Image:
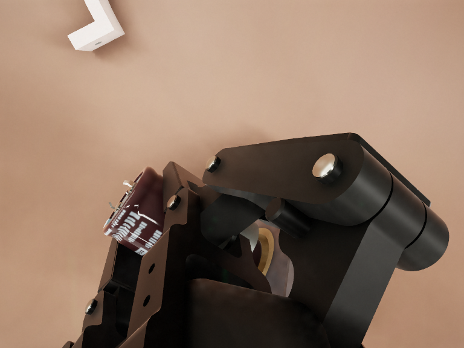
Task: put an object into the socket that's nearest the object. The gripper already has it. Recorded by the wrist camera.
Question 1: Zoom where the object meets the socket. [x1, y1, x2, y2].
[90, 108, 330, 348]
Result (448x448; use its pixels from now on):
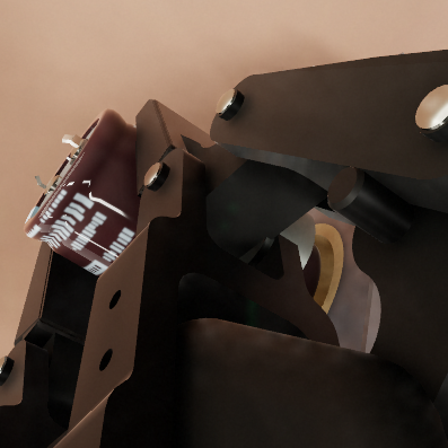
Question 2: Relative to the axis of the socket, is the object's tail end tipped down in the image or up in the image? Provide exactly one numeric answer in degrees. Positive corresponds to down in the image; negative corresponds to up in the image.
1
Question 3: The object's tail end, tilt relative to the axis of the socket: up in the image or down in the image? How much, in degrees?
down, 1°
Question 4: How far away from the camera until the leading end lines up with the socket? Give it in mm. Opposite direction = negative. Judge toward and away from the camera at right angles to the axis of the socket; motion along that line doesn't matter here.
3
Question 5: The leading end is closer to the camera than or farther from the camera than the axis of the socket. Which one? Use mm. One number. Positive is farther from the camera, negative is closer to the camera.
-3
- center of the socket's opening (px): (282,301)
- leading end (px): (280,299)
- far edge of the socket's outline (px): (256,284)
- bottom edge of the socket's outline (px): (241,370)
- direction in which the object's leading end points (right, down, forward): [0.78, 0.56, 0.28]
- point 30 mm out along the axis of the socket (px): (185,238)
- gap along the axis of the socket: 2 mm
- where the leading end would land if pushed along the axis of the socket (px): (287,304)
